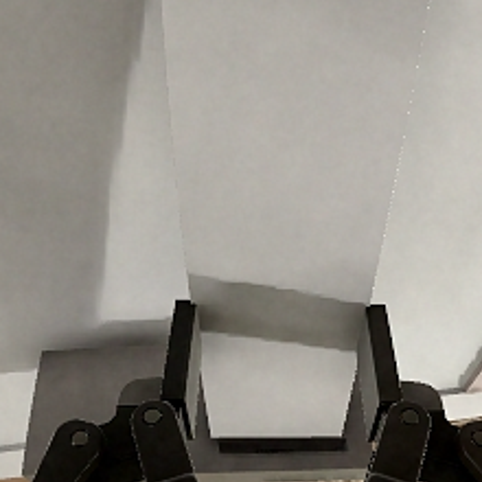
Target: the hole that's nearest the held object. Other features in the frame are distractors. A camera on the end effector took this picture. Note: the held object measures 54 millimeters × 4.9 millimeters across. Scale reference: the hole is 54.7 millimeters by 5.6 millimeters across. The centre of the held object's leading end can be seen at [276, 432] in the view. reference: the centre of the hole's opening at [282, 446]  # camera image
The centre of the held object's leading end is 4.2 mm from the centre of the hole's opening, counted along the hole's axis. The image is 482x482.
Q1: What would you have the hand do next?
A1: Swing the held object's tail end 9.9° to the near side, pivoting on its leading end. Move the held object 2.7 mm right and 4.6 mm to the near side. Then guide it straight in.

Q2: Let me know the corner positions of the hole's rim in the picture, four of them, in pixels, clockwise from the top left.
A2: [217, 441], [346, 438], [347, 450], [217, 454]

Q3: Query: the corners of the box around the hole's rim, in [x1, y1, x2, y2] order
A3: [217, 438, 347, 454]

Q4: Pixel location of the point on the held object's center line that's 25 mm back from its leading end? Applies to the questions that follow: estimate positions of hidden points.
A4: [277, 396]

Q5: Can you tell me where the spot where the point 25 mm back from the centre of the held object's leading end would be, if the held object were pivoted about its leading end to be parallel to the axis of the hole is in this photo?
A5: [277, 406]

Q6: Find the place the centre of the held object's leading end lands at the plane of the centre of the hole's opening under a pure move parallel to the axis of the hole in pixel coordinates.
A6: [276, 435]

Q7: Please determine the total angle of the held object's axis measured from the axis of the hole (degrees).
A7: 9.9
